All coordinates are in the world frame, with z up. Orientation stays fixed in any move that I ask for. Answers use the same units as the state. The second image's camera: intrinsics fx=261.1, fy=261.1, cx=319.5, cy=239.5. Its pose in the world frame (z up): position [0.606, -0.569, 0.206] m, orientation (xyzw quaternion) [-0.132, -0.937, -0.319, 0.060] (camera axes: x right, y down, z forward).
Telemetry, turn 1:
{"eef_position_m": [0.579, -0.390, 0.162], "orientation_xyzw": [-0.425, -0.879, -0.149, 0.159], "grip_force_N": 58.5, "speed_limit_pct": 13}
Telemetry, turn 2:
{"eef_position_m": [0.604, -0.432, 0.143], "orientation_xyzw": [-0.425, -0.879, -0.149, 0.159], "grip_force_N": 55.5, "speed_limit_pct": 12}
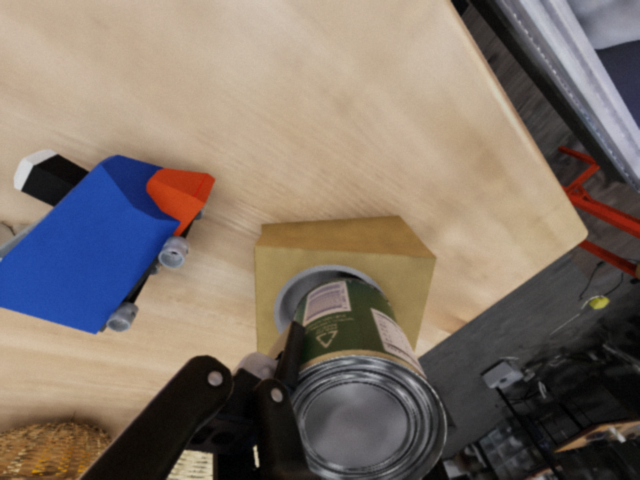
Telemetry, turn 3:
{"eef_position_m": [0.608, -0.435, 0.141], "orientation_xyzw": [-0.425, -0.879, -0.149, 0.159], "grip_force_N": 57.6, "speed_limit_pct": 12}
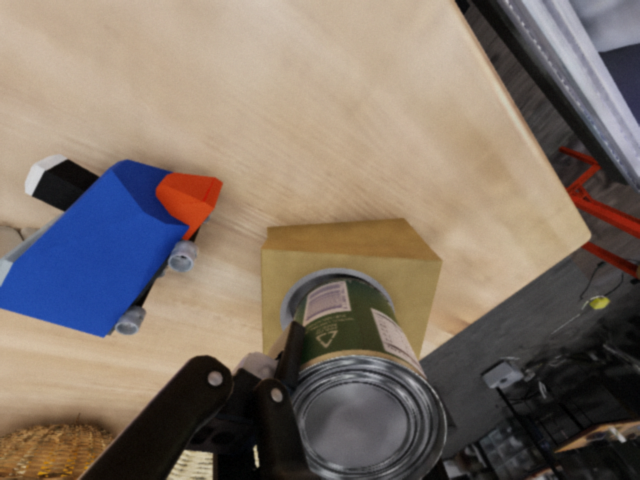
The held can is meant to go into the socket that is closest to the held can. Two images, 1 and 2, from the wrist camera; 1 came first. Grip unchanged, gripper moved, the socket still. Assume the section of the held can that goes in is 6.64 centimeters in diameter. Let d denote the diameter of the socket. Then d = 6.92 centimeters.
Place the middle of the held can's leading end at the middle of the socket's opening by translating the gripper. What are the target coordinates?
[0.611, -0.435, 0.135]

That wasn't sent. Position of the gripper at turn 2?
[0.604, -0.432, 0.143]
